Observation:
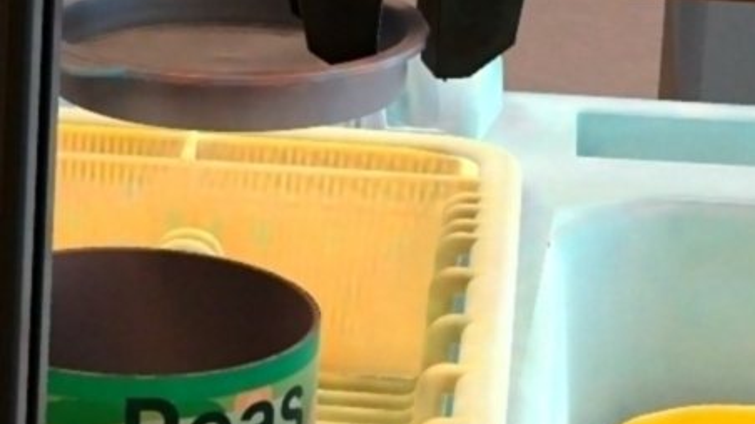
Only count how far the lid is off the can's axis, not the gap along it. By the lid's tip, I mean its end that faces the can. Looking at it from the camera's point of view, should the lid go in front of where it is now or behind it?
behind
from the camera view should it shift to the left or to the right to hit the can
to the left
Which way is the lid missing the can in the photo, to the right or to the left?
It's missing it to the right.
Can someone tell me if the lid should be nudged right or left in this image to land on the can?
It should be nudged left.
